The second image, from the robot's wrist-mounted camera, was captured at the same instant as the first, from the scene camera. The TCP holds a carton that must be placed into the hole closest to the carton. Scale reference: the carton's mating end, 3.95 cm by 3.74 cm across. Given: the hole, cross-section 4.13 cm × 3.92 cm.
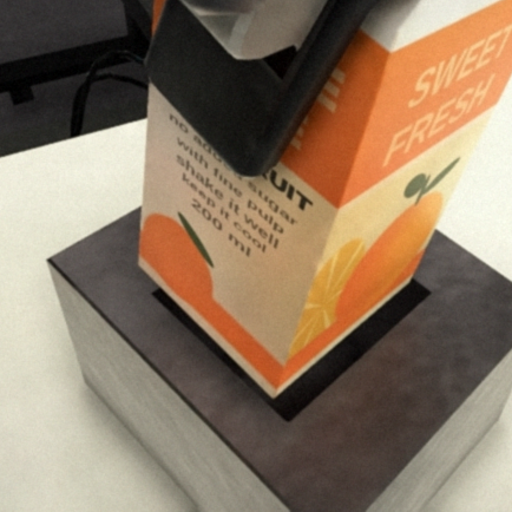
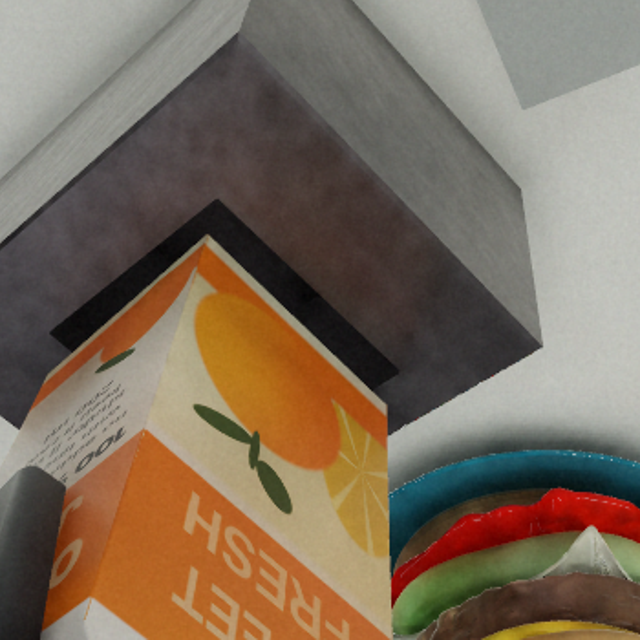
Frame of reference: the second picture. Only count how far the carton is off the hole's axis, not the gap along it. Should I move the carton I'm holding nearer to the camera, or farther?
I should move it nearer.
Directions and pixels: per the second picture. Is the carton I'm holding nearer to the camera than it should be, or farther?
It's farther than it should be.
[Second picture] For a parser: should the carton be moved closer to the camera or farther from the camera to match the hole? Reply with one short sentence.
It should be moved closer to the camera.
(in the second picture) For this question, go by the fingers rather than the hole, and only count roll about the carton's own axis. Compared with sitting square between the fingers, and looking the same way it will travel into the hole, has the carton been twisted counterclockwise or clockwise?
clockwise
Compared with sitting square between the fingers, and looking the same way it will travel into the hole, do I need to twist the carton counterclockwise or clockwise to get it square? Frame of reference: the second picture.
counterclockwise
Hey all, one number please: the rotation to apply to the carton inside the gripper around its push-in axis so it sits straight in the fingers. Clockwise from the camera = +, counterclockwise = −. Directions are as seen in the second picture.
-3°
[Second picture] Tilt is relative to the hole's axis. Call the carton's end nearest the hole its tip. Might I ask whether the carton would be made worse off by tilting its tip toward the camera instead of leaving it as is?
No
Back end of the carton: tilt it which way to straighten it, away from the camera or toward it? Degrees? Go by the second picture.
Away from the camera, 8°
